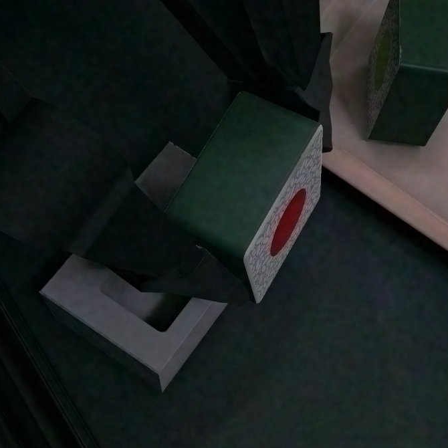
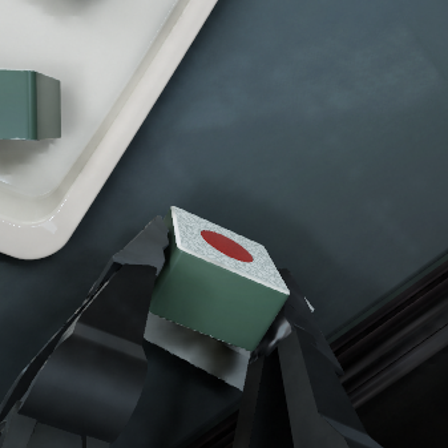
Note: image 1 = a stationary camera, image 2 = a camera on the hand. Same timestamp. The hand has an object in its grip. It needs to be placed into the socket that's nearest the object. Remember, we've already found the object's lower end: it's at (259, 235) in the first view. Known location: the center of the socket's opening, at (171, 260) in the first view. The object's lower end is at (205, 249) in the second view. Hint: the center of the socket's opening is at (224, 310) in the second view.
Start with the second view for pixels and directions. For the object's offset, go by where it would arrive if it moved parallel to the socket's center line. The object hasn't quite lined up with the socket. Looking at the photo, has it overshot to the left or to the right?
It has overshot to the left.
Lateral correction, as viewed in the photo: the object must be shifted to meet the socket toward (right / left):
Right
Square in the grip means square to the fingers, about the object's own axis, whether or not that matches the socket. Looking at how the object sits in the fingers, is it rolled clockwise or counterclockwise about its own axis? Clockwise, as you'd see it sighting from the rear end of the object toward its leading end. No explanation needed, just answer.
counterclockwise
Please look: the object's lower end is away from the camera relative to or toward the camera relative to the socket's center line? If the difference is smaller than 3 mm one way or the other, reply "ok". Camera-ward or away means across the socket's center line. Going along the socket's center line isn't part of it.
toward
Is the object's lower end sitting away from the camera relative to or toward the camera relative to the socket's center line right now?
toward
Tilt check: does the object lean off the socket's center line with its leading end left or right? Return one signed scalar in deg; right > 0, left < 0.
-1
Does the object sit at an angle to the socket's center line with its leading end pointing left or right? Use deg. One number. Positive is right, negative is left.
-1
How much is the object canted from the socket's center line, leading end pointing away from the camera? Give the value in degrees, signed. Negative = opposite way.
-13
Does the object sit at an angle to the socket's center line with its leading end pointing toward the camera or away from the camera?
toward
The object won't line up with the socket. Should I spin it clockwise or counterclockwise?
Spin it 4° clockwise.
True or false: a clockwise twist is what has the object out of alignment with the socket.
False
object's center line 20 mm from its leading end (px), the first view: (250, 205)
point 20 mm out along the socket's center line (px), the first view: (169, 228)
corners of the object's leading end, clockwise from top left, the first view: (260, 168), (321, 197), (258, 306), (196, 274)
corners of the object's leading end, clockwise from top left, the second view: (171, 203), (264, 245), (236, 291), (144, 253)
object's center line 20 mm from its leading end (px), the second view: (212, 276)
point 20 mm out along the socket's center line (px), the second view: (230, 330)
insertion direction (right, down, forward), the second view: [-0.06, -0.18, 0.98]
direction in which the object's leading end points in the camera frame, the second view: [-0.12, -0.38, 0.92]
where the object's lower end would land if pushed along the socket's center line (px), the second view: (204, 245)
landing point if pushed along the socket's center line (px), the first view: (257, 244)
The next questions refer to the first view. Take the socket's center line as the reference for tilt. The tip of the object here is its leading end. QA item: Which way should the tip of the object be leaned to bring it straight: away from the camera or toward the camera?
The tip should be leaned 4° toward the camera.
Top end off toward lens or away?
toward
